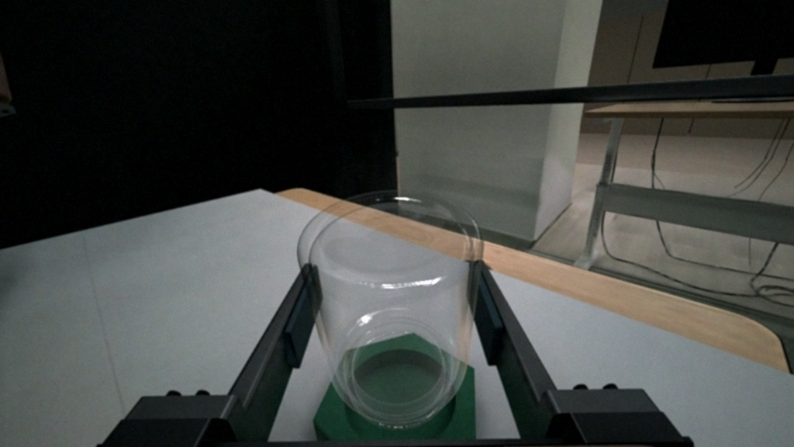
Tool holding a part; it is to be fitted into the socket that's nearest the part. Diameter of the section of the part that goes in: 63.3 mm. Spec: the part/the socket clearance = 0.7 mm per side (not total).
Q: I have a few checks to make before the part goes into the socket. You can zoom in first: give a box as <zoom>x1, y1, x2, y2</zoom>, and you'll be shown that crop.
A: <zoom>190, 67, 570, 447</zoom>
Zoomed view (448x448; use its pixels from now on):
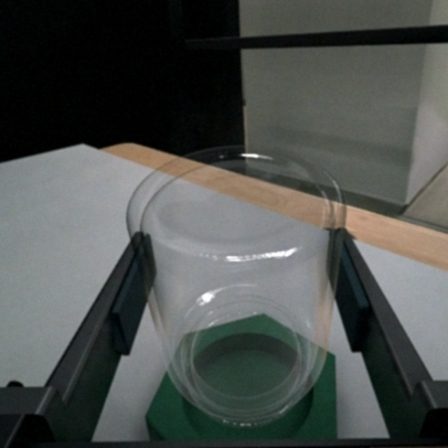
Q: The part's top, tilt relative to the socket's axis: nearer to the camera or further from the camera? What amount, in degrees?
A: nearer, 9°
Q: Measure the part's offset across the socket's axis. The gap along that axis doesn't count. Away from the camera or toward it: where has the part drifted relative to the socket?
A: Away from it
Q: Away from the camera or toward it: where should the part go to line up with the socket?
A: Toward it
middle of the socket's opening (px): [247, 382]
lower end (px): [246, 361]
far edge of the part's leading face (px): [243, 310]
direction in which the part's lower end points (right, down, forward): [0.04, 0.85, 0.53]
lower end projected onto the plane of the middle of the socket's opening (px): [247, 374]
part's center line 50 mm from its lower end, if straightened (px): [241, 279]
